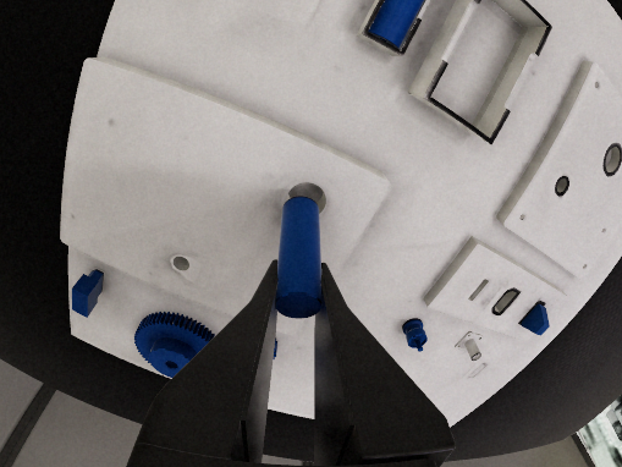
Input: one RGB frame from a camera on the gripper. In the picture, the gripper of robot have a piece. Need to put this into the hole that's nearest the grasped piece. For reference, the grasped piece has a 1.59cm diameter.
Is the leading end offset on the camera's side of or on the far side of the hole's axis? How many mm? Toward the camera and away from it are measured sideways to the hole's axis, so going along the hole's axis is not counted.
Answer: far side, 2.3 mm
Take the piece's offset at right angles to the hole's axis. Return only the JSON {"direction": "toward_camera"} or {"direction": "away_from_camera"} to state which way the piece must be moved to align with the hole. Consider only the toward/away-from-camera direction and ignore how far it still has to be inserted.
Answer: {"direction": "toward_camera"}
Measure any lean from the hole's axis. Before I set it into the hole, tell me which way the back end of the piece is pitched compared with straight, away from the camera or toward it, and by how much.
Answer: Away from the camera by 14°
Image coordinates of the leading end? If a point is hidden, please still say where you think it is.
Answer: [300, 209]
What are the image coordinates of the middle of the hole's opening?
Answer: [306, 201]
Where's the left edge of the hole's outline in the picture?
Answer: [286, 201]
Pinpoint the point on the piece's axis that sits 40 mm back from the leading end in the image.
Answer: [298, 284]
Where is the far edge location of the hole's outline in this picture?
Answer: [306, 218]
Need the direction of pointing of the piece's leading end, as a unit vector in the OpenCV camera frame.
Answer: [0.03, -0.68, 0.73]
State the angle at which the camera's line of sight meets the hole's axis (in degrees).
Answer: 24°
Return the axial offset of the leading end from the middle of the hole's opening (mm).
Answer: 4.2 mm
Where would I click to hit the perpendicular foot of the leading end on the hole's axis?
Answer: [306, 205]
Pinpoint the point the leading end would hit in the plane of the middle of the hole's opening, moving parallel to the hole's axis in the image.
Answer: [300, 205]
